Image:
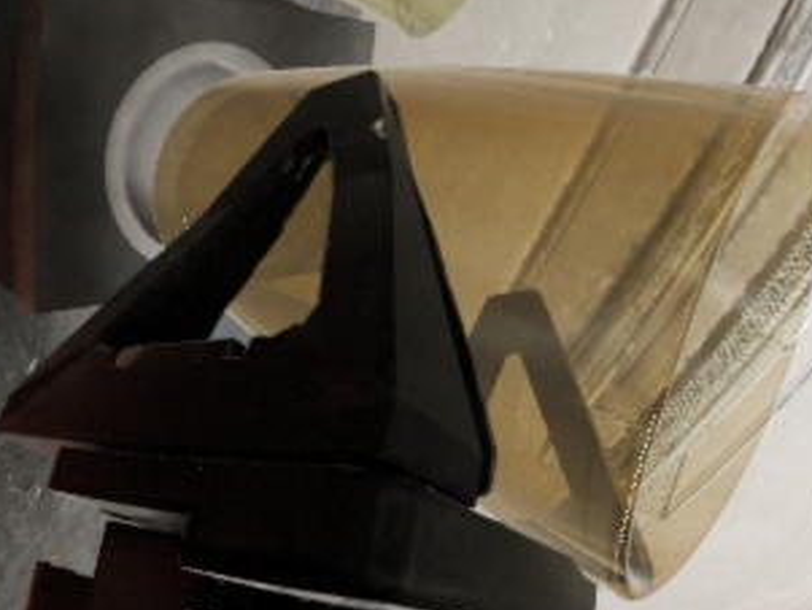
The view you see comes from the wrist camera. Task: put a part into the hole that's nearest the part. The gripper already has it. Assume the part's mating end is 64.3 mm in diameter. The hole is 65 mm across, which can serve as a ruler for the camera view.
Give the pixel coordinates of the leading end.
[246, 182]

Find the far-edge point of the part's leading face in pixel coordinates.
[323, 202]

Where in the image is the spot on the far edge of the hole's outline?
[283, 179]

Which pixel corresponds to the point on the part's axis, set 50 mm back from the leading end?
[366, 225]

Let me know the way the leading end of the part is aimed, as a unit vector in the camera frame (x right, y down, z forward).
[-0.71, -0.25, 0.66]

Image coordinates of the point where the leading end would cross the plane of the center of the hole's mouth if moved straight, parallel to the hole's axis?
[182, 164]

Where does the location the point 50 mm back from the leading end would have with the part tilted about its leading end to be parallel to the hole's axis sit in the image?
[372, 217]

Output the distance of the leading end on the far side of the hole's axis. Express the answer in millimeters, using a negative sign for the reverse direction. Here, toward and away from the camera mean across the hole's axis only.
-10.6

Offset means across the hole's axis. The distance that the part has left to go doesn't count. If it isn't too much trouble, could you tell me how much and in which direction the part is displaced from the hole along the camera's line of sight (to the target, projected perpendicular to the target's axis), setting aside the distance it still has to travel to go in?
10.6 mm toward the camera

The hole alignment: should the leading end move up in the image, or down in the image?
up

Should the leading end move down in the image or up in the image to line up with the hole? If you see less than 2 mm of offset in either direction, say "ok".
up

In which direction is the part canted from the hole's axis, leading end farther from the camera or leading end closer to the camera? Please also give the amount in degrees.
farther, 1.4°

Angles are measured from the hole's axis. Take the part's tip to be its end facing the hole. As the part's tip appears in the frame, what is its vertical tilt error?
Tip tilted up

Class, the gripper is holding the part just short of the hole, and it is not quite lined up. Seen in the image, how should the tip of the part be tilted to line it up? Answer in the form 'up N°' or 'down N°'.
down 2.3°
